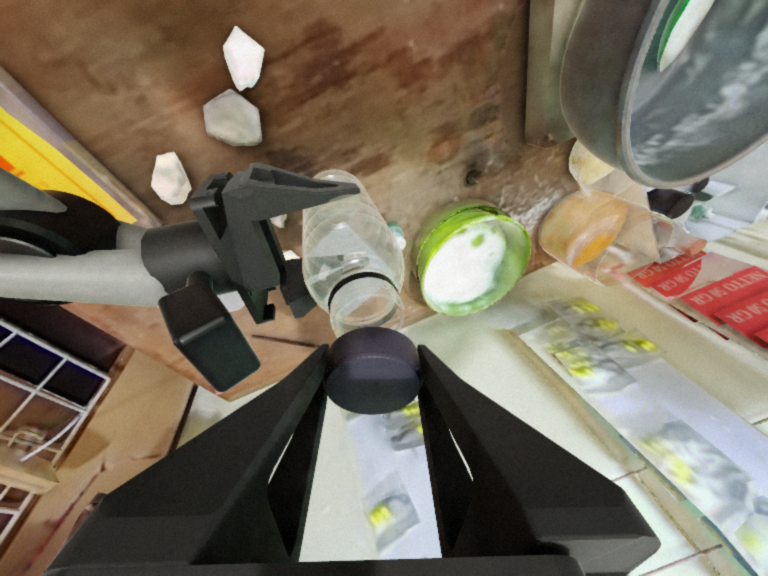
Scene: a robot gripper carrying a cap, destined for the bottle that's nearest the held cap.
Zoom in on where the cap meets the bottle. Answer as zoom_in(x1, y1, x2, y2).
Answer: zoom_in(280, 270, 440, 430)
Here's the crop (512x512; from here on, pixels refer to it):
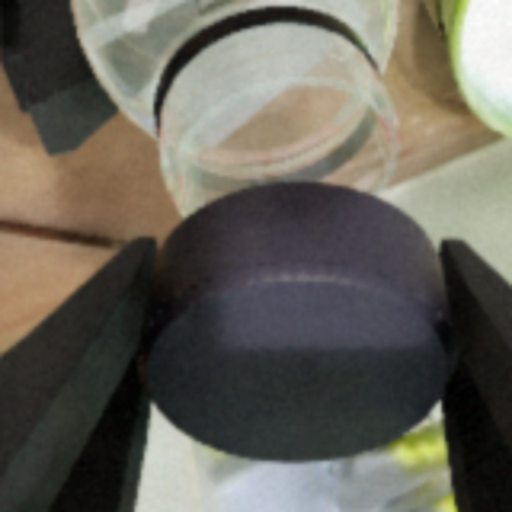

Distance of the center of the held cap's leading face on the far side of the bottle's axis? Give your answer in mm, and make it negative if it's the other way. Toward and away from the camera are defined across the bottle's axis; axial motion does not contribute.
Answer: -0.9

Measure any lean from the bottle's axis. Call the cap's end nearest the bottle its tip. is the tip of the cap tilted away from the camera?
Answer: yes

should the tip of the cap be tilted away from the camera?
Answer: no

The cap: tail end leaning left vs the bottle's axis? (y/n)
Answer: Yes

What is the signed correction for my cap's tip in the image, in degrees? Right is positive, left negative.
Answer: -11.1°
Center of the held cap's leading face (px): (298, 288)
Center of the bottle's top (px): (287, 169)
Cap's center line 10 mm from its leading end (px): (298, 352)
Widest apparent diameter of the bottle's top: 235 px
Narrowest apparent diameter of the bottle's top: 163 px
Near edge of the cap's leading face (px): (272, 182)
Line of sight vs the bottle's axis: 45.8°
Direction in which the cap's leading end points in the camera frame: [-0.03, -0.57, 0.82]
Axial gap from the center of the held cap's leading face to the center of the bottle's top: 22.6 mm
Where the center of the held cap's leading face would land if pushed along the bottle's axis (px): (268, 170)
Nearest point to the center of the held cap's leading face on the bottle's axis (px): (320, 285)
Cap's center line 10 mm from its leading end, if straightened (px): (314, 353)
